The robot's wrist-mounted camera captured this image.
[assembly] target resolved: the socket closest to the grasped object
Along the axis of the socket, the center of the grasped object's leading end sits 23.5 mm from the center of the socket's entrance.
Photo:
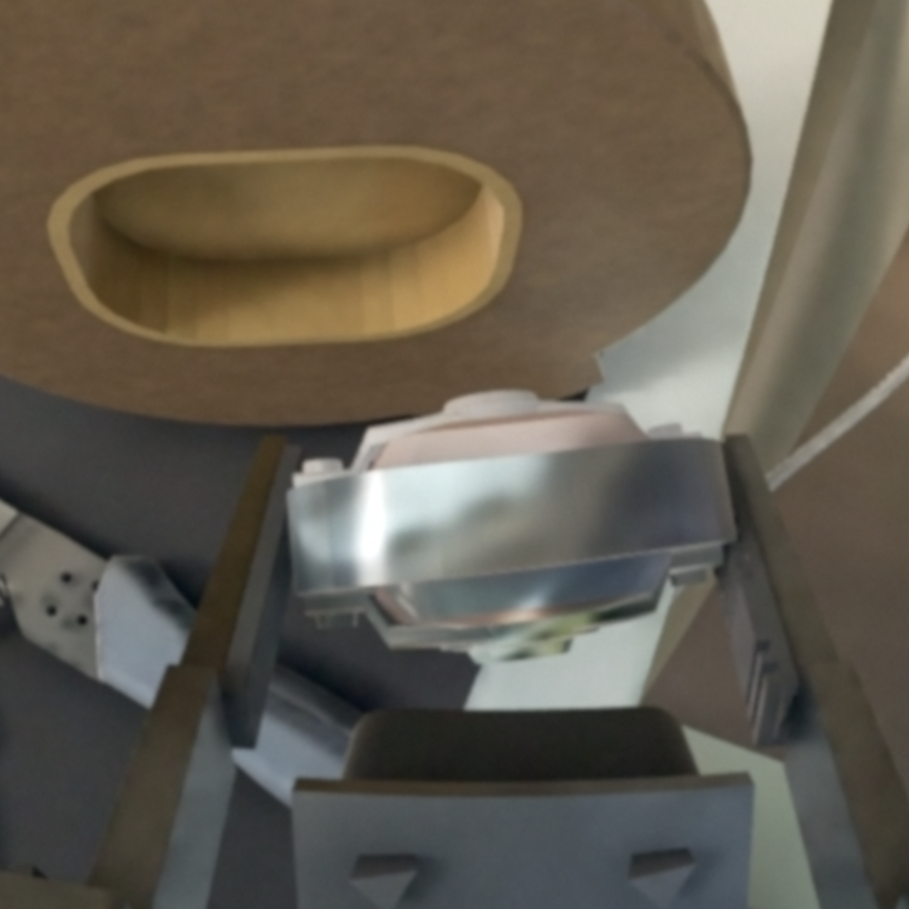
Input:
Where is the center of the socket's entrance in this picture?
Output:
(288, 260)
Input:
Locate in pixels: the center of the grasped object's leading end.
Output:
(490, 400)
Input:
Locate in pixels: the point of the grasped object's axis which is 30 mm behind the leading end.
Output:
(516, 602)
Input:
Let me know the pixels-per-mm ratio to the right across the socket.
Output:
6.6
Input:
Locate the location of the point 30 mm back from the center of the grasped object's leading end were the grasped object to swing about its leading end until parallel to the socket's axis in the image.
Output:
(517, 597)
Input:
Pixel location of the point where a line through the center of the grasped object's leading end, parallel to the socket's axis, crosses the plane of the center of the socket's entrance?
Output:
(472, 261)
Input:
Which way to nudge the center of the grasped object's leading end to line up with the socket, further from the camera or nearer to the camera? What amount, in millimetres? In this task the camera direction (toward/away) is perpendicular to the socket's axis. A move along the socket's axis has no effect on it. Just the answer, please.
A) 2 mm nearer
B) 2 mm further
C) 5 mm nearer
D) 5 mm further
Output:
C
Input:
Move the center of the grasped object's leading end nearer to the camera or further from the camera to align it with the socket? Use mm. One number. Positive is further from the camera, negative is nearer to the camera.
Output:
-5
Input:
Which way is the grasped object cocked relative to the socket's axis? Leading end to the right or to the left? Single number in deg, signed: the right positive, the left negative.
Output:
-0.5
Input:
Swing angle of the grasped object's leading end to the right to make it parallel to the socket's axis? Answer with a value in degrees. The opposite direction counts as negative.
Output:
+0.5
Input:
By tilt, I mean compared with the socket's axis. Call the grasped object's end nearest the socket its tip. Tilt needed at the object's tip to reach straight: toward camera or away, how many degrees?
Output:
Away, 11.5°
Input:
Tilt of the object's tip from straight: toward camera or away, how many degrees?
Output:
Toward, 11.5°
